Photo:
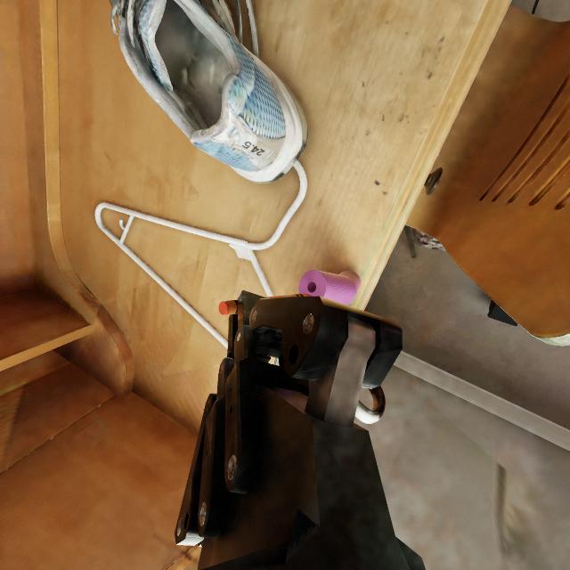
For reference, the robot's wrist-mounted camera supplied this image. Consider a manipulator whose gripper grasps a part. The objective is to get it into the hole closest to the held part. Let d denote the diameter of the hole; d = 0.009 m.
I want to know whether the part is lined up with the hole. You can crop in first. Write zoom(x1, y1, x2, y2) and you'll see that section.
zoom(270, 260, 370, 360)
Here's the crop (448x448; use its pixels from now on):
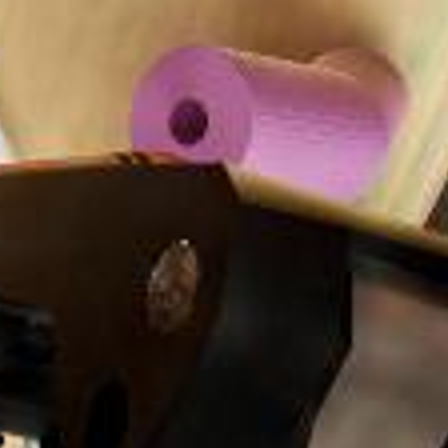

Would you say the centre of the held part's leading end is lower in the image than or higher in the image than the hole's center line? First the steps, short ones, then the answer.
Leading end at [189, 168], hole at [188, 122]
Gap along the axis ≈ 3.6 mm
Pushed straight in, it lands at [201, 169]
Its miss has a component of 45.9 px down in the image
Scale that way ≈ 5.47 px/mm
Offset = 45.9 / 5.47 = 8.4 mm
Answer: lower

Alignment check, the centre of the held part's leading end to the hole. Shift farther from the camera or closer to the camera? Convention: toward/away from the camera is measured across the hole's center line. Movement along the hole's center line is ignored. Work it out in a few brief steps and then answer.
Leading end at [189, 168], hole at [188, 122]
Gap along the axis ≈ 3.6 mm
Pushed straight in, it lands at [201, 169]
Its miss has a component of 18.4 px closer to the camera
Scale that way ≈ 4.38 px/mm
Offset = 18.4 / 4.38 = 4.2 mm
Answer: farther
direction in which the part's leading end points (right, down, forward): [0.64, -0.03, 0.77]
